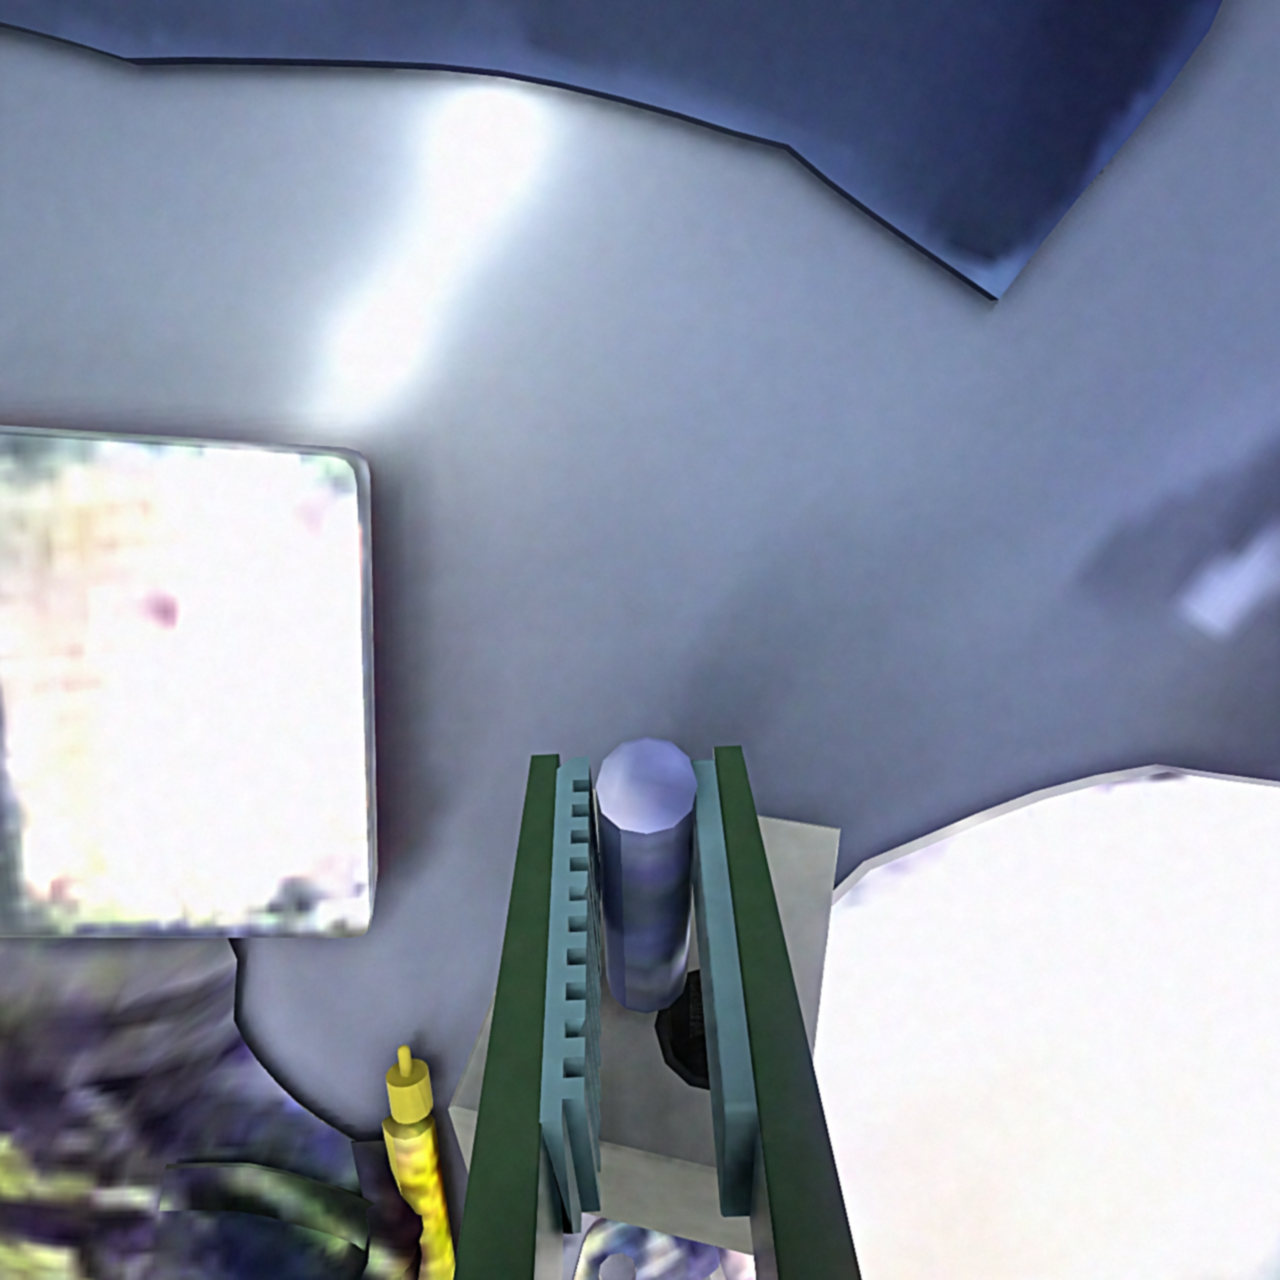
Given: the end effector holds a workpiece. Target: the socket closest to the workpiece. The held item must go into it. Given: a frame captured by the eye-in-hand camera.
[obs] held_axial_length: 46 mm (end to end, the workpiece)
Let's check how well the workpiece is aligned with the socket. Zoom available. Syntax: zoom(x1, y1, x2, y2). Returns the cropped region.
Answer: zoom(410, 680, 910, 1180)
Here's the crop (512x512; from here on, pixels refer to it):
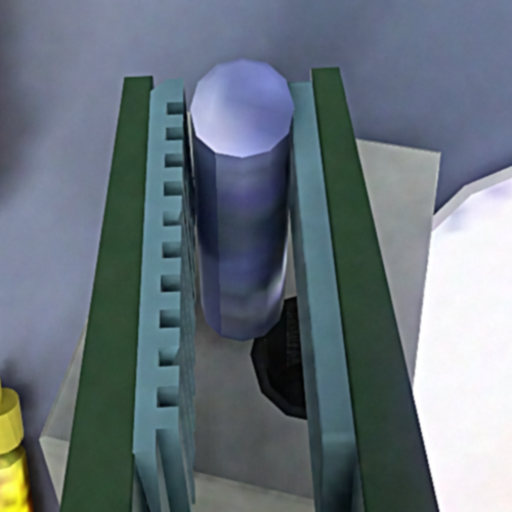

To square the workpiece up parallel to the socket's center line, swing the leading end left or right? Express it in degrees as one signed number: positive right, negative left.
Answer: 1

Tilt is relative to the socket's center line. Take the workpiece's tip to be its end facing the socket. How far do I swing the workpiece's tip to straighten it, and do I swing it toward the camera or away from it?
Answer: 3°, toward the camera
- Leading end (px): x=242, y=303
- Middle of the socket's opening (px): x=315, y=353
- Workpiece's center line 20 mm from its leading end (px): x=241, y=225
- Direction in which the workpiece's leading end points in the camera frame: [0.01, 0.75, 0.67]
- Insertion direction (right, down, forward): [0.03, 0.78, 0.63]
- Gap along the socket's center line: 14.4 mm
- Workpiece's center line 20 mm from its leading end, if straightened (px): x=238, y=219
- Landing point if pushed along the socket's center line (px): x=245, y=356
